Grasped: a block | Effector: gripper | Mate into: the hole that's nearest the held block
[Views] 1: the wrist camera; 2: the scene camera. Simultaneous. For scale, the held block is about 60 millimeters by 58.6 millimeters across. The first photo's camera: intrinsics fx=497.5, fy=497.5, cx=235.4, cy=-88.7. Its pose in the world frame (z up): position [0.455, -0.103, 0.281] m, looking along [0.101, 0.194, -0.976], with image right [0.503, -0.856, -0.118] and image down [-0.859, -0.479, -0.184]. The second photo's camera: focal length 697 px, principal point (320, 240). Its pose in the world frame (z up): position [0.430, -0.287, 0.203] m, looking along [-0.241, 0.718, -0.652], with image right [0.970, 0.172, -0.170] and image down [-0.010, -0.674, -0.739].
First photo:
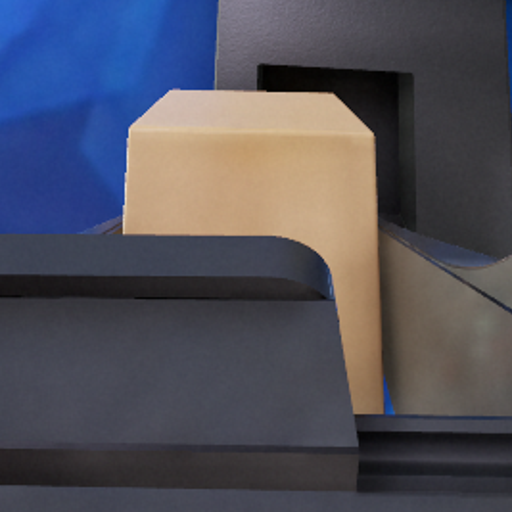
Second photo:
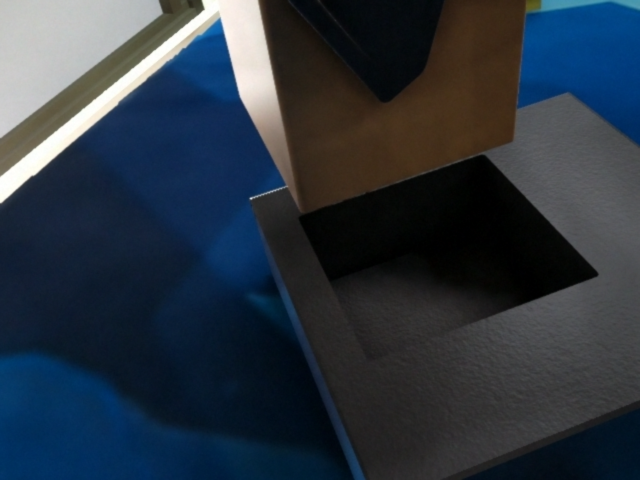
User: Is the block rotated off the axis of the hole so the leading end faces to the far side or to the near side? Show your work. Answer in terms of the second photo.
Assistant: Leading end at (367, 118)
10 mm back along its center line: (364, 88)
If it were straight, that would be at (362, 87)
The difference has a component of 1.3 px to the near side
At about 1.83 px/mm, that's 1.3 / 1.83 = 0.7 mm
Its rear end leans asin(0.7 / 10) = 4° that way, so its leading end points to the far side
Answer: Far side
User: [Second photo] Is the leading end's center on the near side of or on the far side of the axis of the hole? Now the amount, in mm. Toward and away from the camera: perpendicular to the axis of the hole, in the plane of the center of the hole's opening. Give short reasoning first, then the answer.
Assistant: The second photo: leading end at (367, 118), hole at (434, 243)
The first photo: leading end at (250, 183), hole at (333, 151)
Let g be the gap along the axis, d the offset away from the second photo's camera, and s the offset to the right in the second photo
s ≈ -14.4 mm
In the second photo it looks 36.9 mm out along the axis: 0.74 g + 0.67 d + 0.03 s = 36.9
In the first photo it looks -30.1 mm across the axis (right is positive): -0.82 d + 0.57 s = -30.1
Solving: g = 26.3 mm, d = 26.7 mm
Answer: 26.7 mm to the far side
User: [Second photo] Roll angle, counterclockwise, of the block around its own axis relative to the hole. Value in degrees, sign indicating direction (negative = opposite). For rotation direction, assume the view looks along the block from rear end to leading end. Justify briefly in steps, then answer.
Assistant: Across its leading end, its midline runs from (267, 151) to (461, 87)
Matched to the hole, that would run from (266, 149) to (463, 89)
So it's rolled about 2° counterclockwise
Answer: 2
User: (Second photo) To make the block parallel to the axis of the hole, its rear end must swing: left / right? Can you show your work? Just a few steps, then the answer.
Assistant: Leading end at (367, 118)
10 mm back along its center line: (364, 88)
If it were straight, that would be at (362, 87)
The difference has a component of 1.7 px right
At about 3.65 px/mm, that's 1.7 / 3.65 = 0.5 mm
Its rear end leans asin(0.5 / 10) = 3° that way, so its leading end points left
Answer: Left
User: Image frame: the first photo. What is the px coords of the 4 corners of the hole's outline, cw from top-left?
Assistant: (257, 63), (413, 72), (417, 249), (251, 232)
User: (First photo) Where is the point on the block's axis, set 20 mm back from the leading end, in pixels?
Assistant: (250, 204)
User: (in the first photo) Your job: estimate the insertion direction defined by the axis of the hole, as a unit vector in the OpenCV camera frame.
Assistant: [0.12, 0.18, 0.98]
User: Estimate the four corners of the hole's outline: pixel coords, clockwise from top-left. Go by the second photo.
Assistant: (297, 216), (483, 153), (600, 275), (368, 361)
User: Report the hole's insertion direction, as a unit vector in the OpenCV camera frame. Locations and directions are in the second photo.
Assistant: [0.17, 0.74, 0.65]
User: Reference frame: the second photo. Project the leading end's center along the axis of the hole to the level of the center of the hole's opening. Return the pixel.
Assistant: (377, 191)
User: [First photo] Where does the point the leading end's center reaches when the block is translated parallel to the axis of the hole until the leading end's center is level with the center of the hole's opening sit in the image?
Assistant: (256, 159)
